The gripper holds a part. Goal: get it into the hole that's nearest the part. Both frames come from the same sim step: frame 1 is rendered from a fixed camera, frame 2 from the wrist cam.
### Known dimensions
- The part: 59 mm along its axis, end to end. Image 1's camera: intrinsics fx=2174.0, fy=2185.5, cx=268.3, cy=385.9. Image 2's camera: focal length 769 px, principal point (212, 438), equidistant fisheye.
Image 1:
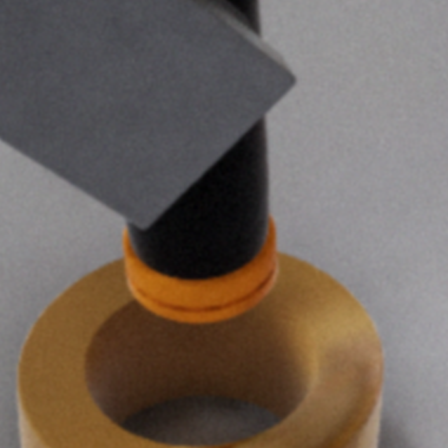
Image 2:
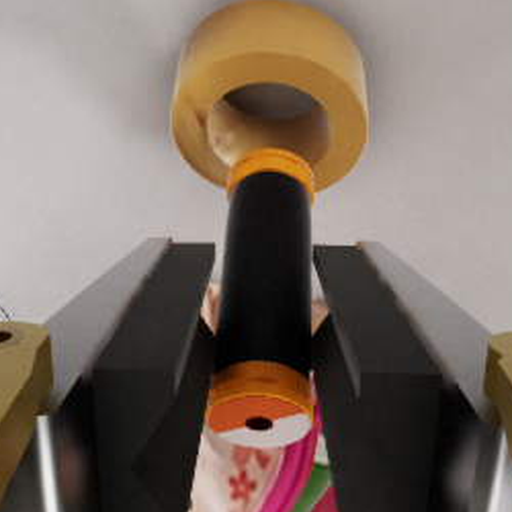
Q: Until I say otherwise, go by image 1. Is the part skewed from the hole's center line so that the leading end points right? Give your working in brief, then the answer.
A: Leading end at (202, 271)
10 mm back along its center line: (196, 208)
If it were straight, that would be at (202, 206)
The difference has a component of 5.4 px left
At about 8.85 px/mm, that's 5.4 / 8.85 = 0.6 mm
Its rear end leans asin(0.6 / 10) = 3° that way, so its leading end points right
Answer: yes
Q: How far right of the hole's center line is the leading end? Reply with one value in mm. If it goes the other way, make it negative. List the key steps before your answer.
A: Leading end at (202, 271), hole at (200, 361)
Gap along the axis ≈ 14.1 mm
Pushed straight in, it lands at (202, 357)
Its miss has a component of 2.1 px right
Scale that way ≈ 8.27 px/mm
Offset = 2.1 / 8.27 = 0.3 mm
Answer: 0.3
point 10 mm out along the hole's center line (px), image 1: (200, 301)
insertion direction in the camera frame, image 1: [-0.02, 0.70, 0.72]
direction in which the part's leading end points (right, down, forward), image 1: [0.04, 0.68, 0.74]
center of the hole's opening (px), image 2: (269, 132)
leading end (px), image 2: (271, 179)
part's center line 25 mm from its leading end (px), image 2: (267, 268)
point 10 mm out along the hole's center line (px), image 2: (268, 163)
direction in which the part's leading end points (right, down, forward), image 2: [0.08, -0.88, 0.48]
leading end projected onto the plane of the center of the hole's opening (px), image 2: (272, 133)
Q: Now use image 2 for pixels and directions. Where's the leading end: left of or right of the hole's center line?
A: right
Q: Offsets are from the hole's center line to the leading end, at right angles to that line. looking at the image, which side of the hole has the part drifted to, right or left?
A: right
